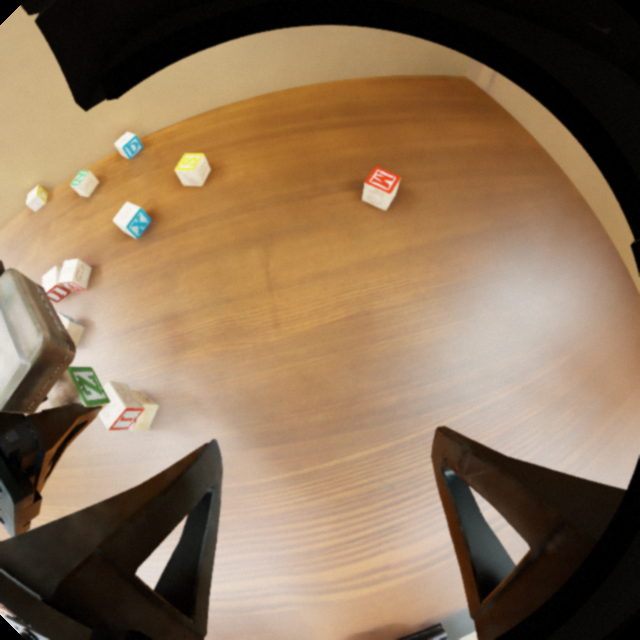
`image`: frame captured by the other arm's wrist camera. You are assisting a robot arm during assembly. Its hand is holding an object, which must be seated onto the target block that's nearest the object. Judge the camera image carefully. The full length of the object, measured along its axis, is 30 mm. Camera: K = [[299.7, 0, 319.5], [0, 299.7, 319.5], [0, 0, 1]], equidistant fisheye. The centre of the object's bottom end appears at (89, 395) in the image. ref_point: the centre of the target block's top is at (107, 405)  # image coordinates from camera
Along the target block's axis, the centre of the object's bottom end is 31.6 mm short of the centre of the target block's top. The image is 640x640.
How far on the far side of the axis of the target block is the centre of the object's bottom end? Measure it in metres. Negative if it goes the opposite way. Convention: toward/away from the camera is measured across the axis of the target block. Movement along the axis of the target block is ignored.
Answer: -0.008

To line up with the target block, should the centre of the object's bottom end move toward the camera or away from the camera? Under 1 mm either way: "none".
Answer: Away

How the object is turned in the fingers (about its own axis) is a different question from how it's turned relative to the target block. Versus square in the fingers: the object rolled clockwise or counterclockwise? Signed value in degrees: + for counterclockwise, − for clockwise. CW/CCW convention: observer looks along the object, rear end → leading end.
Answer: -9

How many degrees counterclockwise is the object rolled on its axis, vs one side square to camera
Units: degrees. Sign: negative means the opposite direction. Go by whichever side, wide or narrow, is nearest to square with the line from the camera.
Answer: 27

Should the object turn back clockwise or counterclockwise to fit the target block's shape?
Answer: counterclockwise

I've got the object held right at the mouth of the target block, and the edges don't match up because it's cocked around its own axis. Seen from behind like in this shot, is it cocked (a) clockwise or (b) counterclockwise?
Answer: a

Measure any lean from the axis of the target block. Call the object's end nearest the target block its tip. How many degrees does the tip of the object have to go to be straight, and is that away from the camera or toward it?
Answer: 6°, toward the camera

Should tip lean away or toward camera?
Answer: toward

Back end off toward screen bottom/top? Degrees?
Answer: Toward screen bottom, 7°

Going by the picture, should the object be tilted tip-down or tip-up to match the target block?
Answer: tip-down

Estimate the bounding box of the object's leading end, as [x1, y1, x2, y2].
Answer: [69, 366, 111, 422]

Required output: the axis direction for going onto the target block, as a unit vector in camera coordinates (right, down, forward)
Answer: [0.01, 0.27, 0.96]

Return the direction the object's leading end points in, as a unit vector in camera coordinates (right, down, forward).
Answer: [-0.09, 0.15, 0.98]

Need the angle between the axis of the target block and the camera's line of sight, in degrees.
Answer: 41 degrees

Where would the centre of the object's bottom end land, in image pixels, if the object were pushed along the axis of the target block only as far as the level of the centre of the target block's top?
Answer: (114, 397)

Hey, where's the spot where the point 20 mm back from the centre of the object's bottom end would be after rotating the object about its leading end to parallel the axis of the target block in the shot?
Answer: (71, 393)
